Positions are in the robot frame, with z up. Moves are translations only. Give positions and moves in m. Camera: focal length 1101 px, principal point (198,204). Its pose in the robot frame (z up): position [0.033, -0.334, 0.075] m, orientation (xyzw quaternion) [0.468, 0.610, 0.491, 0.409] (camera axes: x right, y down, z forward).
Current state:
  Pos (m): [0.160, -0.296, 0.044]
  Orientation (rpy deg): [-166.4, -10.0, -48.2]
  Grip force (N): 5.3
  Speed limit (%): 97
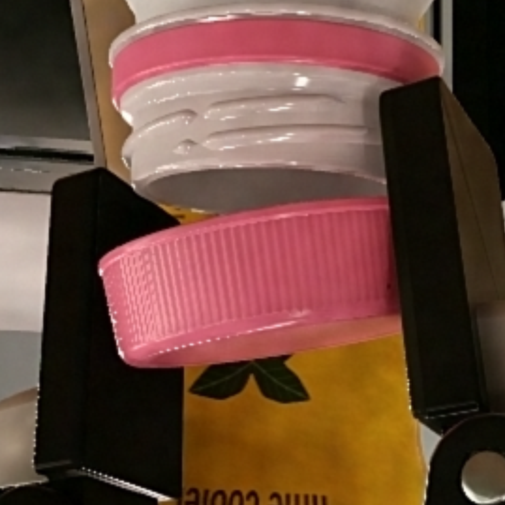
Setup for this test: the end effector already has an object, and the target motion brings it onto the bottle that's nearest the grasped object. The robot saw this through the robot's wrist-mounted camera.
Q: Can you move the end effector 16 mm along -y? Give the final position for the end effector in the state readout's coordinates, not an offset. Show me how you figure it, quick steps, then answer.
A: Now at [0.160, -0.296, 0.044]
Move by [0.000, -0.016, 0.000]
x: 0.160 + 0.000 = 0.160
y: -0.296 - 0.016 = -0.312
z: 0.044 + 0.000 = 0.044
Answer: [0.160, -0.312, 0.044]

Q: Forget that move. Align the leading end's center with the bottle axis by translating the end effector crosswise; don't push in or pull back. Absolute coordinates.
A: [0.165, -0.295, 0.044]
